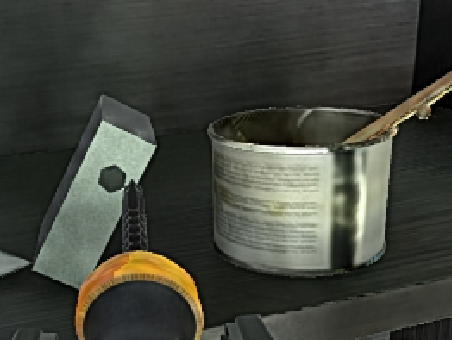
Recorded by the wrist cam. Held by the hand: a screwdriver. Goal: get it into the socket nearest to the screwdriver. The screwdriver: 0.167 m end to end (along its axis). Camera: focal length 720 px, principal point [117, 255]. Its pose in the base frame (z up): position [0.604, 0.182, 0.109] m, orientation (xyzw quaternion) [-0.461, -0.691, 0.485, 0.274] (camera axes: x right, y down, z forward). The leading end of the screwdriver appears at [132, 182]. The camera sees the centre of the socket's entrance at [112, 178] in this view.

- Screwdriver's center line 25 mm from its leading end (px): [133, 216]
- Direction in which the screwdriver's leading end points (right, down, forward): [0.00, -0.46, 0.89]
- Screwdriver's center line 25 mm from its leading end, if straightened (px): [135, 209]
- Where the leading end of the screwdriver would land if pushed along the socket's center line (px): [129, 159]
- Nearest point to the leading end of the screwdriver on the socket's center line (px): [113, 203]
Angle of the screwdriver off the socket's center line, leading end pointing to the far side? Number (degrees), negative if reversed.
-4.7
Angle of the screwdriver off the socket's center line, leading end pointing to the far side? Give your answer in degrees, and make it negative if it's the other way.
-4.7
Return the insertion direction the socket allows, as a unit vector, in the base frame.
[-0.90, -0.44, 0.00]
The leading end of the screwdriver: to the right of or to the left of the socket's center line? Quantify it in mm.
6.2 mm right
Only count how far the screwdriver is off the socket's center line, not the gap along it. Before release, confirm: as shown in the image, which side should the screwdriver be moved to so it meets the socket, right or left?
Left
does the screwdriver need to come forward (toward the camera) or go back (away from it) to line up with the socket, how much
back, 6.0 mm
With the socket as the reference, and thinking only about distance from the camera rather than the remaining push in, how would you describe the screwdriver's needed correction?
Further from the camera
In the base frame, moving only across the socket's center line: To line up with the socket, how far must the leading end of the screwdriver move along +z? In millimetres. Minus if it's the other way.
-6.1
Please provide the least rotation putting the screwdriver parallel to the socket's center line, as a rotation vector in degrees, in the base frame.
[2, -4, 1]
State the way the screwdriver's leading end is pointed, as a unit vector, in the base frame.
[-0.90, -0.42, 0.08]
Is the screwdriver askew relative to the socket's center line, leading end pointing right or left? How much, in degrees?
1.5 deg right
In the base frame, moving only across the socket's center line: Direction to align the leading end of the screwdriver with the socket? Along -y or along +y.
-y
